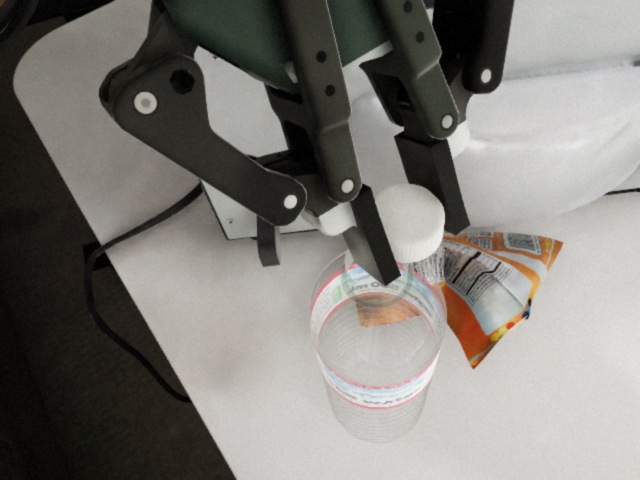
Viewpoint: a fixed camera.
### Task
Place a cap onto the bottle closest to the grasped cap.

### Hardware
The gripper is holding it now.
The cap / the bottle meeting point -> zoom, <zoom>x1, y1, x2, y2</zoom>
<zoom>320, 150, 520, 350</zoom>
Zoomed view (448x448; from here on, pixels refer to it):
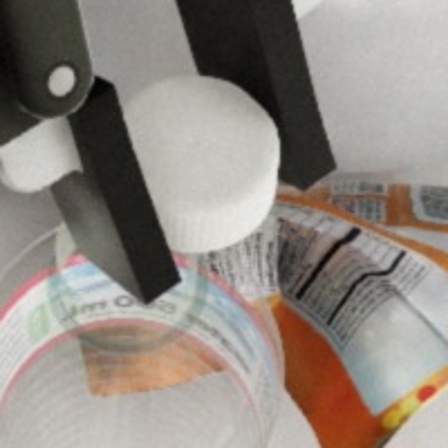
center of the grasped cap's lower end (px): (190, 179)
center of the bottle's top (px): (126, 278)
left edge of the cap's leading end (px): (106, 175)
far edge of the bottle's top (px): (130, 207)
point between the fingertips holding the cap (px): (202, 213)
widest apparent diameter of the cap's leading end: 169 px
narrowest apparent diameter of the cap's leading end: 141 px
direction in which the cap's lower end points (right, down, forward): [0.10, 0.51, 0.85]
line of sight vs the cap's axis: 32 degrees
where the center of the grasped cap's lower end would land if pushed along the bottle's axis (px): (185, 232)
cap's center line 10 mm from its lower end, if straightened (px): (193, 145)
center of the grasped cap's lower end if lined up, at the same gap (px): (126, 227)

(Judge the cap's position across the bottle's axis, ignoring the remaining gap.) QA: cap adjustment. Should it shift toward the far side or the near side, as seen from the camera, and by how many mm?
Near side, 10 mm

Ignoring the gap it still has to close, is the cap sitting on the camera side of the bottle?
No

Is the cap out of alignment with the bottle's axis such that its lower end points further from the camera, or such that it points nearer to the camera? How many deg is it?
0 degrees
